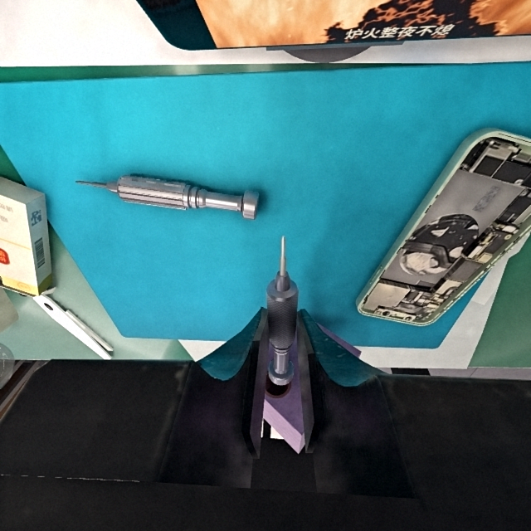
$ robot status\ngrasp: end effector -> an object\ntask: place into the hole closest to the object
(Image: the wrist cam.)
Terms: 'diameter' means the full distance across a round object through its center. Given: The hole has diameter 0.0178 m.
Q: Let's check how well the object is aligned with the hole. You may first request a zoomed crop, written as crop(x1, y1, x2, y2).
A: crop(240, 310, 350, 420)
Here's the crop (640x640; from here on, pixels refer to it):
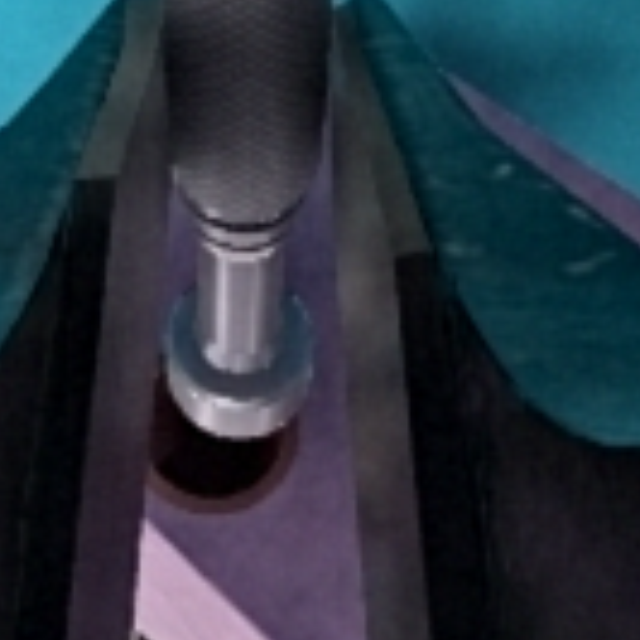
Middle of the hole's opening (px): (211, 423)
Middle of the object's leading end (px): (238, 370)
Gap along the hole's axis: 9.4 mm
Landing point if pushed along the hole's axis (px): (238, 408)
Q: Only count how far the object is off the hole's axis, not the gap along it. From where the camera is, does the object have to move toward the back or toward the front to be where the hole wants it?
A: front
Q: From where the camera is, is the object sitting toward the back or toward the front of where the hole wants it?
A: back
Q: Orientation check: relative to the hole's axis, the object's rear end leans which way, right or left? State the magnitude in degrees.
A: 0°
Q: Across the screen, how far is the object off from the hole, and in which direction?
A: 3.3 mm to the right
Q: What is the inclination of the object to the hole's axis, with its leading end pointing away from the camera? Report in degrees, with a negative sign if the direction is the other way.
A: 0
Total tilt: 0°
